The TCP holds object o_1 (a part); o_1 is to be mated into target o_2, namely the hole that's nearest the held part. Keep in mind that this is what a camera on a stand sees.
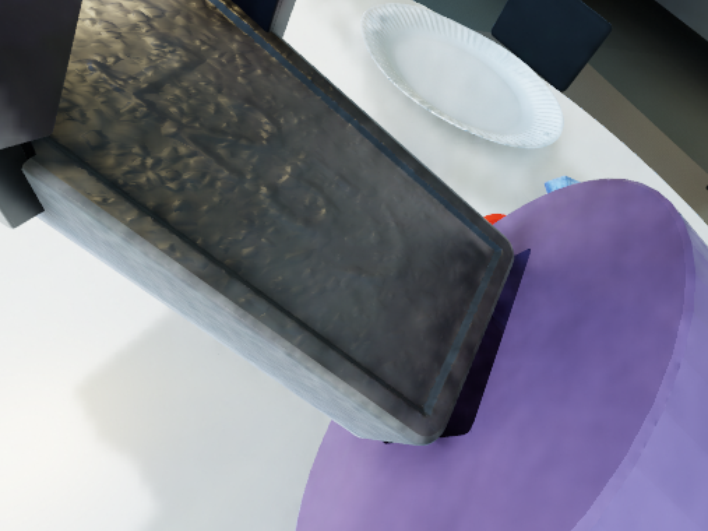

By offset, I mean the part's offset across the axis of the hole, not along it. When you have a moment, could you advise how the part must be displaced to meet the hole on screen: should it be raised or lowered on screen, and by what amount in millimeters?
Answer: Raised, 3 mm
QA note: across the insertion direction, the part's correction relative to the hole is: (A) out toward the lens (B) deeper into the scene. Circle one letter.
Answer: B
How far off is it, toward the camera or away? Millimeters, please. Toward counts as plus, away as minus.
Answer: +2 mm
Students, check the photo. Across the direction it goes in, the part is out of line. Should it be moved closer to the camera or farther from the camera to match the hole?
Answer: Farther
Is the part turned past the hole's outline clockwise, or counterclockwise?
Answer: clockwise
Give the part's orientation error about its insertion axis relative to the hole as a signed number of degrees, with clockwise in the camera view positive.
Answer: 8.2°
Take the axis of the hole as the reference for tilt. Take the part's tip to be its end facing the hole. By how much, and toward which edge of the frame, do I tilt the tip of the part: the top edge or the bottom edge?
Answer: 4.1° toward the bottom edge
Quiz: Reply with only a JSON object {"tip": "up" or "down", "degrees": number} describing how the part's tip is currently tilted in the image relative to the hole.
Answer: {"tip": "up", "degrees": 4.1}
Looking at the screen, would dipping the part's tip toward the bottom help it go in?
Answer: Yes
